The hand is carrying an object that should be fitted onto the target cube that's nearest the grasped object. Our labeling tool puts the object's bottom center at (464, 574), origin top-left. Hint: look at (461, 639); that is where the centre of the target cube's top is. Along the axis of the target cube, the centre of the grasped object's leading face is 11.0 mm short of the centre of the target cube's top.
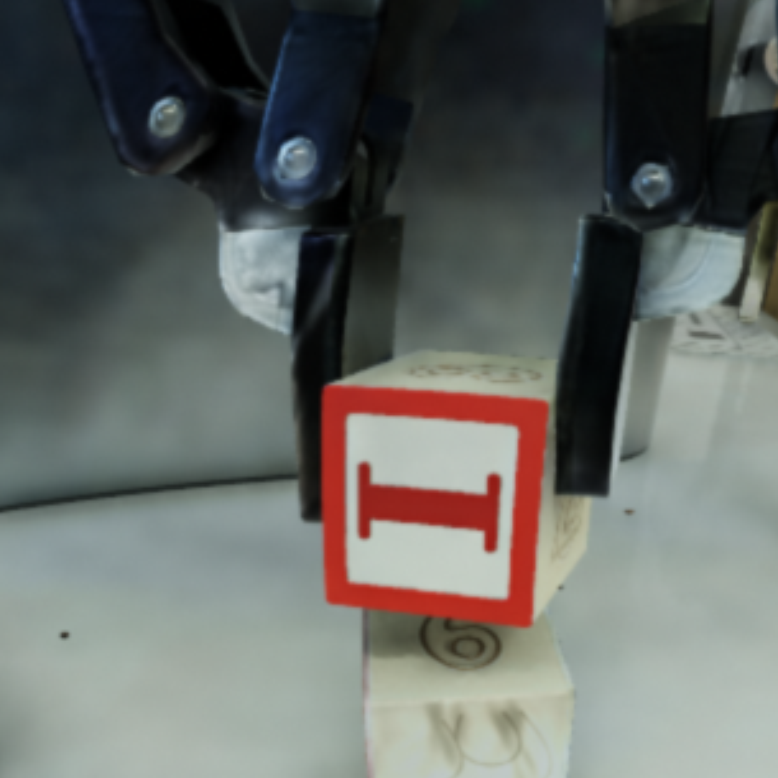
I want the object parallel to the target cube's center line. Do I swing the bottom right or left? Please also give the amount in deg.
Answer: left, 2 deg

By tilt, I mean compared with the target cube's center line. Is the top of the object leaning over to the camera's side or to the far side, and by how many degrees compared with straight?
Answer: To the far side, 6 degrees.

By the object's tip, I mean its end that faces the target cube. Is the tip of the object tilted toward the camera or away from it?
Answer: toward

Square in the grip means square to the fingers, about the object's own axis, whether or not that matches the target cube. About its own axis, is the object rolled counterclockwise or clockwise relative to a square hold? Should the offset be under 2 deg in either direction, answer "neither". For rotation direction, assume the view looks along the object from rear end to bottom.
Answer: clockwise

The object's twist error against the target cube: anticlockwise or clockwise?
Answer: The twist error is clockwise.

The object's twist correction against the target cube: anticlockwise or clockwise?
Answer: The twist correction is anticlockwise.

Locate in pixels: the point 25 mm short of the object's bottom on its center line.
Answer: (471, 402)

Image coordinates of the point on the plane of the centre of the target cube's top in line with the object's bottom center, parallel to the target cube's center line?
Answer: (461, 639)

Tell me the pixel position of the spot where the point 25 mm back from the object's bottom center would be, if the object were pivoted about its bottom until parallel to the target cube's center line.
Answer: (476, 407)
